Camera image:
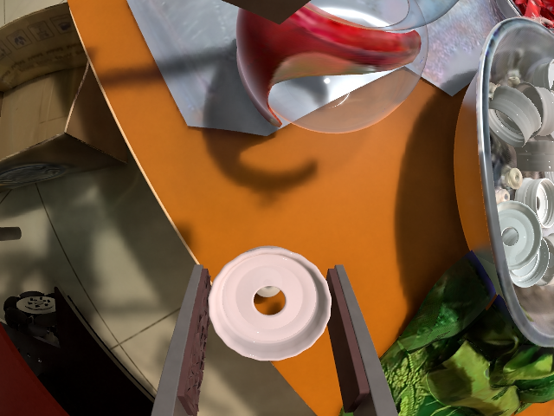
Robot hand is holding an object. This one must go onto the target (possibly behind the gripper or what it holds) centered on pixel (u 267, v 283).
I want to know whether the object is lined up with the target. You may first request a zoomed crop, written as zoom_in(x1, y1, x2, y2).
zoom_in(170, 220, 330, 380)
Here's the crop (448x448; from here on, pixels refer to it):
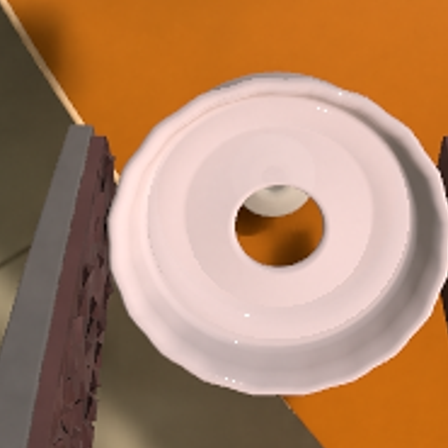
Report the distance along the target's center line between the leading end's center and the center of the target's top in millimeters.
Can't tell exactly from nearly end-on: about 18 to 35 mm. A side view would help.
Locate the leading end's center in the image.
x=276, y=197
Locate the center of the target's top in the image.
x=273, y=176
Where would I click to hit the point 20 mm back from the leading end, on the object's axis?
x=280, y=242
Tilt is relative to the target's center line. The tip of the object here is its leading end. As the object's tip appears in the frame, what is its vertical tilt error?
Tip tilted up
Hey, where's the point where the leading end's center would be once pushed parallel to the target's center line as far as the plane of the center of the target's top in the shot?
x=273, y=160
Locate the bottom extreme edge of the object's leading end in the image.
x=277, y=312
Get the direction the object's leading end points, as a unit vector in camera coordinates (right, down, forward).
[-0.05, -0.02, 1.00]
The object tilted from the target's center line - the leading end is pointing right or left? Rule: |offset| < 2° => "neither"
neither
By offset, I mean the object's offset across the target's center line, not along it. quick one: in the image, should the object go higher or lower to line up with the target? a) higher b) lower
b
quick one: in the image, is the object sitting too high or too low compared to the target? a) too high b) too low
a
